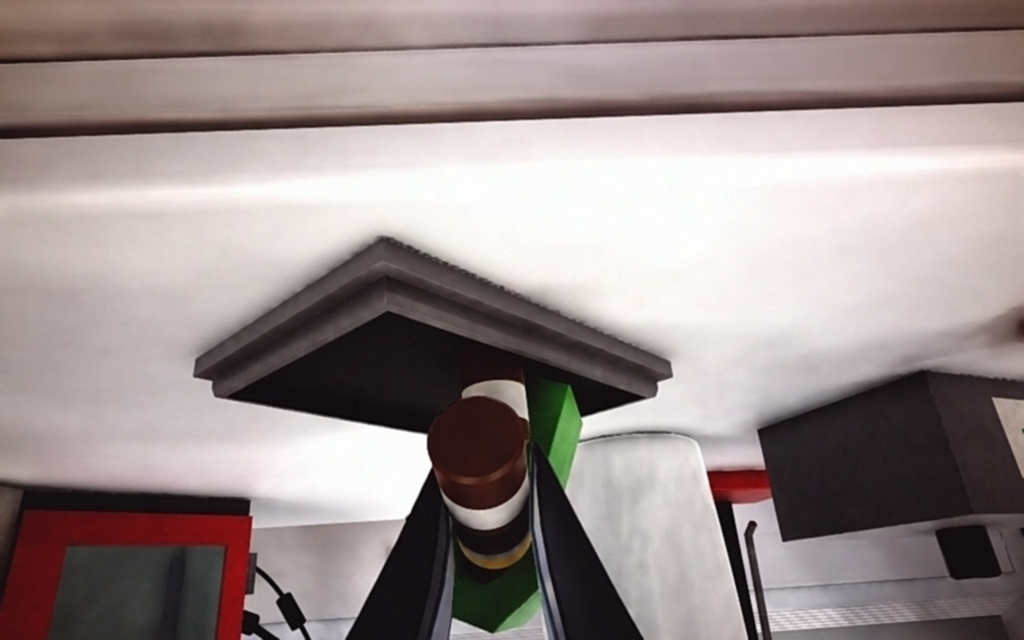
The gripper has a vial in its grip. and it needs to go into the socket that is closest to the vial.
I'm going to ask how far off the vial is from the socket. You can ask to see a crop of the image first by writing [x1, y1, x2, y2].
[350, 330, 660, 640]
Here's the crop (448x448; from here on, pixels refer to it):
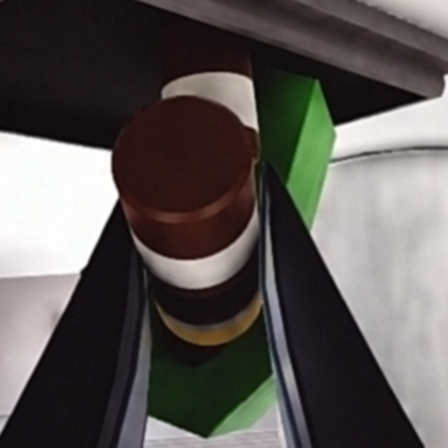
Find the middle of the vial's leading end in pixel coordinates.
(209,290)
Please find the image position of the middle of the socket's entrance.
(184,308)
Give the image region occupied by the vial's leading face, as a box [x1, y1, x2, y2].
[156, 239, 264, 346]
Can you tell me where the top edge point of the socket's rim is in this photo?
(185,252)
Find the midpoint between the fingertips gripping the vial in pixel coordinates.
(198,192)
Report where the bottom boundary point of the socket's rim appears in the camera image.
(182,367)
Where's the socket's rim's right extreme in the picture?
(237,307)
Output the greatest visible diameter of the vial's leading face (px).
110
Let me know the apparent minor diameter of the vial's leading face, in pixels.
105
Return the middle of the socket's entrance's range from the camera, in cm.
16.8 cm
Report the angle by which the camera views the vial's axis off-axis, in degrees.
20.7
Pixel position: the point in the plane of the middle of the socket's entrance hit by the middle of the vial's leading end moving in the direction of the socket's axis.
(237,303)
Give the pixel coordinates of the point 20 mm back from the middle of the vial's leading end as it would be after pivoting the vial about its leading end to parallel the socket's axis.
(177,276)
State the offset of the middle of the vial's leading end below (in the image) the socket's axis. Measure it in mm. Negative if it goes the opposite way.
-1
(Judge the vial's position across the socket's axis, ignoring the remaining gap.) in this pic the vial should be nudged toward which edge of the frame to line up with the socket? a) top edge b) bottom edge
b
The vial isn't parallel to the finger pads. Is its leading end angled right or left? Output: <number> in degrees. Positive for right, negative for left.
+1.1
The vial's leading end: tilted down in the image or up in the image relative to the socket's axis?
down
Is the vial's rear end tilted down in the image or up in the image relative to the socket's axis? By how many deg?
15.0° up
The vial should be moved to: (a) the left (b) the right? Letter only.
a
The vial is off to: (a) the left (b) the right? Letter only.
b
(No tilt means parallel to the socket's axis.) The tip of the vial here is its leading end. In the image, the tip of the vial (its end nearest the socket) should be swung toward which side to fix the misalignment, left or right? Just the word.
right
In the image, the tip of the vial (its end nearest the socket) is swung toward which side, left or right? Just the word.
left
